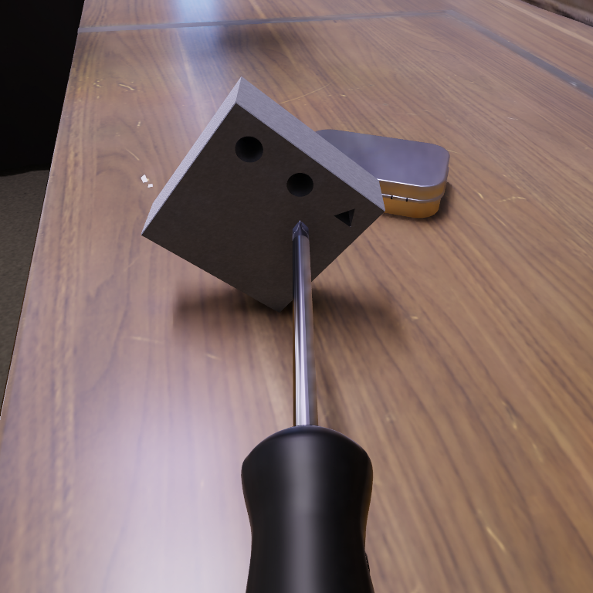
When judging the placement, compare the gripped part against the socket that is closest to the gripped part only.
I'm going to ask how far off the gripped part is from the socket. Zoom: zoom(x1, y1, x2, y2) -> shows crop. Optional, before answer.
zoom(240, 150, 370, 280)
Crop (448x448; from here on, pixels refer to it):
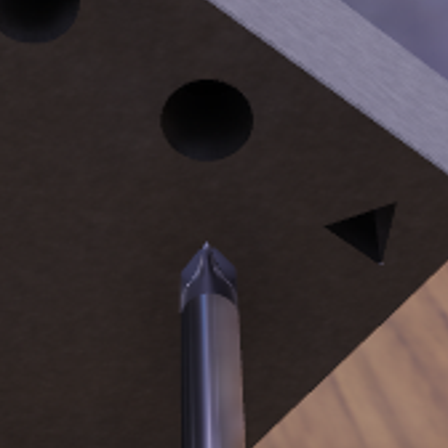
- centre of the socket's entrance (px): (206, 120)
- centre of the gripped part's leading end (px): (207, 249)
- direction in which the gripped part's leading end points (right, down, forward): [-0.01, -0.61, 0.79]
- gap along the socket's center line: 24 mm
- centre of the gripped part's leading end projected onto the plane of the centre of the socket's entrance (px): (207, 137)
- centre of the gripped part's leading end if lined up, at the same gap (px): (207, 232)
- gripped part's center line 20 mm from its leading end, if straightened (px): (208, 359)
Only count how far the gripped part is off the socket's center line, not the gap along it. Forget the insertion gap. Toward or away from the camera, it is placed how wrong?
Too far away from the camera
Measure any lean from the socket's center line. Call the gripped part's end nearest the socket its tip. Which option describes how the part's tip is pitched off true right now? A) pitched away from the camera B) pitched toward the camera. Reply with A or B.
A
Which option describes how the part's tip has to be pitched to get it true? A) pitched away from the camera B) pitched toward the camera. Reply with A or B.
B
